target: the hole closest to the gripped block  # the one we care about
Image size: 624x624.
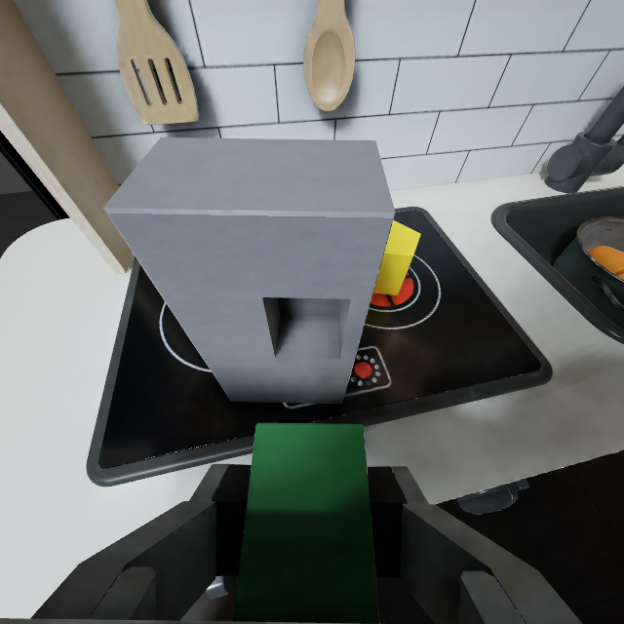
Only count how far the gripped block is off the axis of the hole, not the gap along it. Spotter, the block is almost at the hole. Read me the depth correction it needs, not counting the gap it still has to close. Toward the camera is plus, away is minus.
+4.8 mm

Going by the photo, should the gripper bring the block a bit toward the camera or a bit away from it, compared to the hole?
A bit toward the camera, 4.8 mm.

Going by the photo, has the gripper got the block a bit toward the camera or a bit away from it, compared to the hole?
A bit away from the camera, 4.8 mm.

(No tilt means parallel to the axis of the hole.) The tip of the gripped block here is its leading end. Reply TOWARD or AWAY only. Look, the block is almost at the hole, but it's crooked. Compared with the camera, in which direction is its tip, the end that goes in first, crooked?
TOWARD

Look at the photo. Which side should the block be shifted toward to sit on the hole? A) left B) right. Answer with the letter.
A

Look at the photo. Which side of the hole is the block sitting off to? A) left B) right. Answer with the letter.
B

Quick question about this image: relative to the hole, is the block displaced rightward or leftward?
It's displaced rightward.
